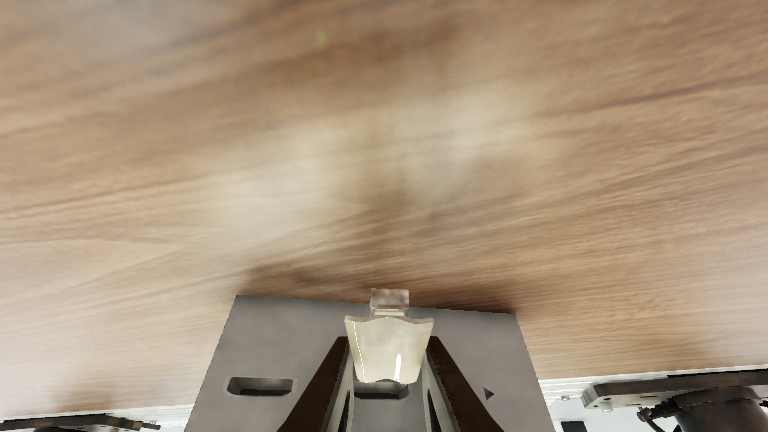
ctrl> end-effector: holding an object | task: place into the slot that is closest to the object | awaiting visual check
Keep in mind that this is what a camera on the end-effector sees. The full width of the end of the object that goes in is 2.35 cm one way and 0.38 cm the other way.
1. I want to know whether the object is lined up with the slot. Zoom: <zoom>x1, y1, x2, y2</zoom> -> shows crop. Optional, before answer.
<zoom>310, 232, 510, 432</zoom>
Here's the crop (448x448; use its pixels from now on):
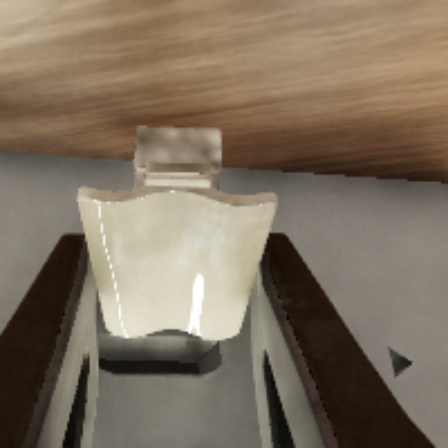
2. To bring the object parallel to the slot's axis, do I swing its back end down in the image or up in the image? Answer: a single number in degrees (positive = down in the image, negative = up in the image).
1
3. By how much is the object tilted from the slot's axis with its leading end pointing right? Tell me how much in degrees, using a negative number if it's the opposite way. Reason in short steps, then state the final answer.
Leading end at (172, 329)
50 mm back along its center line: (176, 211)
If it were straight, that would be at (243, 222)
The difference has a component of 64.9 px left
At about 7.93 px/mm, that's 64.9 / 7.93 = 8.2 mm
Its back end leans asin(8.2 / 50) = 9° that way, so its leading end points right
Answer: 9
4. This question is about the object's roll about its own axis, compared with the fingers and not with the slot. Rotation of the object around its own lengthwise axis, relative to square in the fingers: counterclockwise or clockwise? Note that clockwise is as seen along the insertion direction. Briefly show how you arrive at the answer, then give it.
Across its leading end, its midline runs from (127, 328) to (217, 331)
Square in the fingers, that would run from (127, 330) to (217, 329)
So it's rolled about 2° clockwise
Answer: clockwise
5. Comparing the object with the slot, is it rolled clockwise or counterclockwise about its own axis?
clockwise
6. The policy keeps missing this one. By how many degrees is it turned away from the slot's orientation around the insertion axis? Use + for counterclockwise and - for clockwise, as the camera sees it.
-2°
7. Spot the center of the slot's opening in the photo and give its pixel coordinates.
(157, 354)
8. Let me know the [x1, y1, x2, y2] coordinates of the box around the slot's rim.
[91, 334, 221, 375]
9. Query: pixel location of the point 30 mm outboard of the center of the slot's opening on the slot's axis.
(185, 312)
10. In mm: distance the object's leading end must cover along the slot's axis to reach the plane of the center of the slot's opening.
Hard to tell from nearly end-on: about 16 to 32 mm. A side view would help.
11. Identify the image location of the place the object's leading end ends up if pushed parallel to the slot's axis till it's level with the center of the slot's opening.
(155, 355)
